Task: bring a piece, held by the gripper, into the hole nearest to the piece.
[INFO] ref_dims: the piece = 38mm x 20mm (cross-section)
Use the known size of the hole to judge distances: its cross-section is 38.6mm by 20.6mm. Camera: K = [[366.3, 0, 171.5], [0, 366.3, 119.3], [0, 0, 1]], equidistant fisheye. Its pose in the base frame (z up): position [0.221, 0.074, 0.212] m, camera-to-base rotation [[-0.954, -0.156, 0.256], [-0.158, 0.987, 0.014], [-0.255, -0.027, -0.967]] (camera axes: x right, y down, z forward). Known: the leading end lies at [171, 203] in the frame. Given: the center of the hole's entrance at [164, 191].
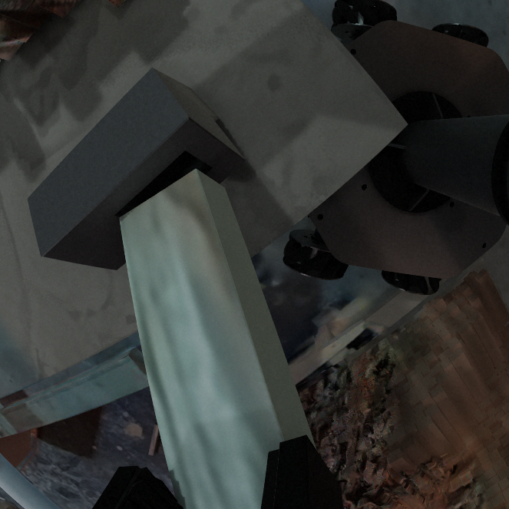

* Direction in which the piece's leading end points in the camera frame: [-0.21, -0.68, 0.71]
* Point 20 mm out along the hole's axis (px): [186, 231]
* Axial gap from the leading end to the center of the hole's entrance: 6 mm
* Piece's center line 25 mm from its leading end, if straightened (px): [201, 255]
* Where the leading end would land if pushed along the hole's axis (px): [165, 191]
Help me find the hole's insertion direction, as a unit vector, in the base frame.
[0.66, -0.53, -0.53]
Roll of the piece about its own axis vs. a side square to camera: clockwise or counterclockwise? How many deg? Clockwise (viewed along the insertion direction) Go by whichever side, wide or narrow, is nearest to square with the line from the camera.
30.8° counterclockwise
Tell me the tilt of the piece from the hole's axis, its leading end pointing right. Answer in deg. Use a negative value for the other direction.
12.5
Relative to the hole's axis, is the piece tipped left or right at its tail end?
Left
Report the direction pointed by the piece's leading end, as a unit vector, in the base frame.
[0.48, -0.63, -0.61]
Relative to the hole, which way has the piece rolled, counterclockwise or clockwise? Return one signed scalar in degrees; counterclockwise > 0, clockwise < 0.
0.2
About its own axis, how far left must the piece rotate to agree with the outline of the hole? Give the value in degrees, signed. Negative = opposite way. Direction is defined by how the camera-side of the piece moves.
-0.2
